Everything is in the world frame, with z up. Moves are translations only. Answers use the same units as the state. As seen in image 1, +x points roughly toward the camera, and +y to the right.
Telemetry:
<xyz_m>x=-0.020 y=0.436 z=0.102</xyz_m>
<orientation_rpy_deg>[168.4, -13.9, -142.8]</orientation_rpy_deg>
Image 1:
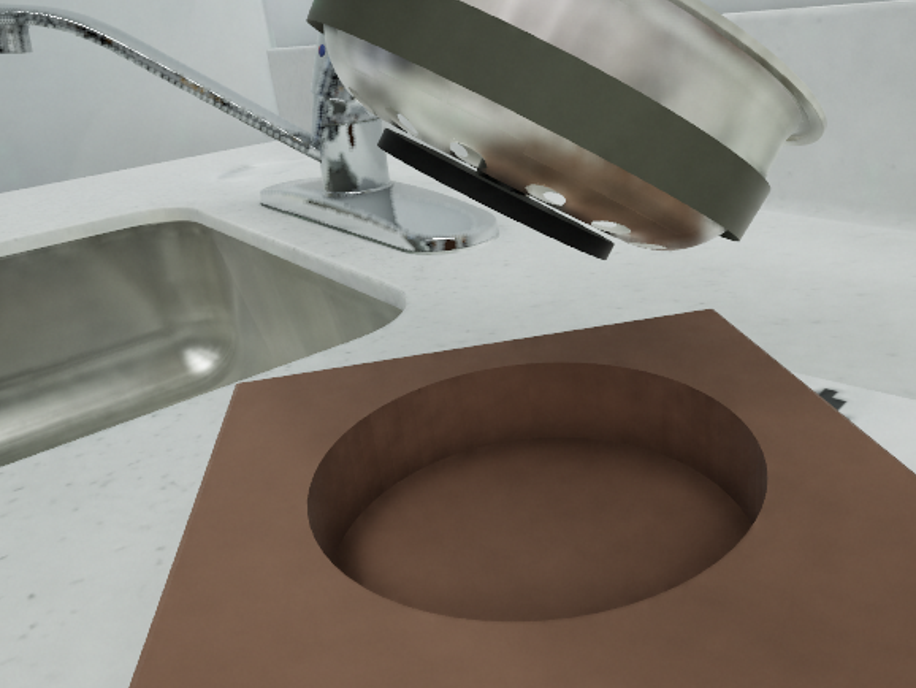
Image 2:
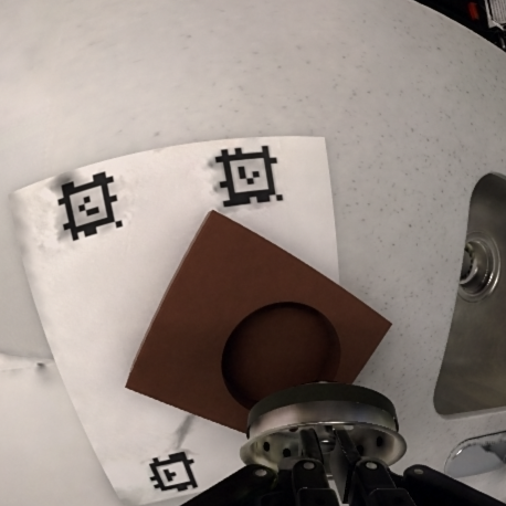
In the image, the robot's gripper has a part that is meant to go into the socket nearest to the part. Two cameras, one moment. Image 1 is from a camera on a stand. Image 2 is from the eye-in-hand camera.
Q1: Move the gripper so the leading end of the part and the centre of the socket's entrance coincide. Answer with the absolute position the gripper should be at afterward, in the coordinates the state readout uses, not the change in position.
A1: x=-0.011 y=0.438 z=0.058
